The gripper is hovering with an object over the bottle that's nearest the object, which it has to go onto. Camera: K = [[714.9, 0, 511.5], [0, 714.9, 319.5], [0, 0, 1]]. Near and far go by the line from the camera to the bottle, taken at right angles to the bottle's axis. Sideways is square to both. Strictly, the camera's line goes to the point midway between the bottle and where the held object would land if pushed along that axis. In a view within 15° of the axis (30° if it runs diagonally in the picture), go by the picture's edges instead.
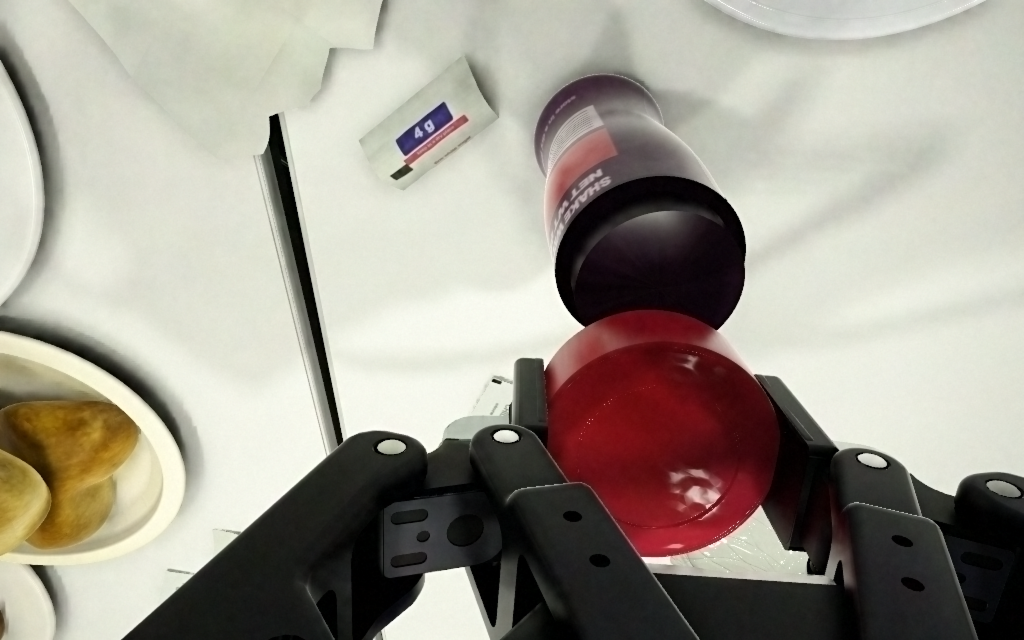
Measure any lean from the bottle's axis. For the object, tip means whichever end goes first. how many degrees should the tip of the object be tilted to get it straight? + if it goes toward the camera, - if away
+16°

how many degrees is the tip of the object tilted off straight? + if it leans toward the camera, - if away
-16°

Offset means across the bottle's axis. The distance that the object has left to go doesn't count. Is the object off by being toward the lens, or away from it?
Away from the lens, 11.9 mm.

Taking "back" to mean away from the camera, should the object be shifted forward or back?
forward

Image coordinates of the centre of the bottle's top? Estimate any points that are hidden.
[659, 288]

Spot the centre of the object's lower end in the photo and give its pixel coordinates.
[643, 412]

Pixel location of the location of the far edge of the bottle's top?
[680, 352]

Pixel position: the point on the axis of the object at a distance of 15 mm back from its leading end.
[653, 445]

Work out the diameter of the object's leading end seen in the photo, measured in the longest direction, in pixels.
221

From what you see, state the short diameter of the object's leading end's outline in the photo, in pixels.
195

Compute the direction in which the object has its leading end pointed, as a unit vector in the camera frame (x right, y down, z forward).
[0.04, -0.33, 0.94]

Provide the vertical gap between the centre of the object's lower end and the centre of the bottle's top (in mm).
27.6

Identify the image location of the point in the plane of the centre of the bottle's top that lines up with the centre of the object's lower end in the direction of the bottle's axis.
[622, 341]
